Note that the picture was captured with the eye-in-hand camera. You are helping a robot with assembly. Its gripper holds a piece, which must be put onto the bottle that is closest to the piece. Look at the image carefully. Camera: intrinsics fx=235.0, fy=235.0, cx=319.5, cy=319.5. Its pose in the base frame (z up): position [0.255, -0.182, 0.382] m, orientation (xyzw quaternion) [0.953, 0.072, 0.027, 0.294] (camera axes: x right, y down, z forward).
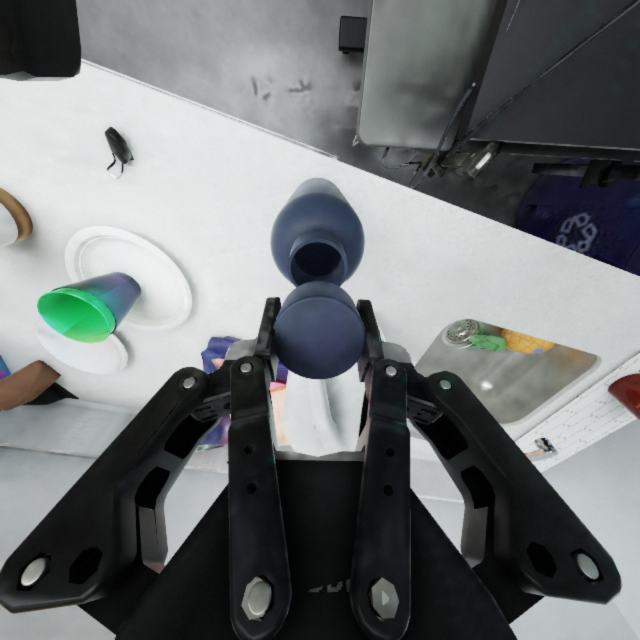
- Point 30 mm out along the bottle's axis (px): (317, 292)

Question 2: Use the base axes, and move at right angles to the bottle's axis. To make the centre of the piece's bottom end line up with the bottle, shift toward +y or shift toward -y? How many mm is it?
17.9 mm +y
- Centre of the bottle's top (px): (317, 269)
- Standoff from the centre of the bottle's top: 25.4 mm

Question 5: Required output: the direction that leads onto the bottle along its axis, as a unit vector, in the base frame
[0.00, 0.00, -1.00]

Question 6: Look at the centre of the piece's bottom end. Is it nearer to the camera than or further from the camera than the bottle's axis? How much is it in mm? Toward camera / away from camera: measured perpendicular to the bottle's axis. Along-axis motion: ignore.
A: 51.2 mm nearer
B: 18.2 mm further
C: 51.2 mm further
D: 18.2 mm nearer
B
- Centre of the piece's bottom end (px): (318, 318)

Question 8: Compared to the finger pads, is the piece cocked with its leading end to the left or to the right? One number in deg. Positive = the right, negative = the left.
1

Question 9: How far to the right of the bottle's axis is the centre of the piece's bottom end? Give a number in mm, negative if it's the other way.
0.5
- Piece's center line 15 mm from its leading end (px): (318, 329)

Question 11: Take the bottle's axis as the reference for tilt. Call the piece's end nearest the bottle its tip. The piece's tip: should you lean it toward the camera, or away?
toward

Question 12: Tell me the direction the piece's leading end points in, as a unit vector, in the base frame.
[0.03, -0.20, -0.98]
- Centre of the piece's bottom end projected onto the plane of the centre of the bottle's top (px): (318, 296)
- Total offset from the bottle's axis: 18.2 mm
